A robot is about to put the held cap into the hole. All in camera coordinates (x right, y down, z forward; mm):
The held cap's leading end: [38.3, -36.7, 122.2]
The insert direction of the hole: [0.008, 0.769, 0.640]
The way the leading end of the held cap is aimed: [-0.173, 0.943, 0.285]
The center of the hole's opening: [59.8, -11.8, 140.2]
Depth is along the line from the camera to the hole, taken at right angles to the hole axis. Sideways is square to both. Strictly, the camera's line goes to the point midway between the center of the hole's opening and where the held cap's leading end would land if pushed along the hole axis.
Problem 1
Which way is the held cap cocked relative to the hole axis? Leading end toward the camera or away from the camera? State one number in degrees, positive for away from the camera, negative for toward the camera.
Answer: -25
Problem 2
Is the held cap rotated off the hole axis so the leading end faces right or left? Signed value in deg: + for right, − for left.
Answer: -1
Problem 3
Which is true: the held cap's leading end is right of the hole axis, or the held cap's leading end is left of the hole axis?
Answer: left
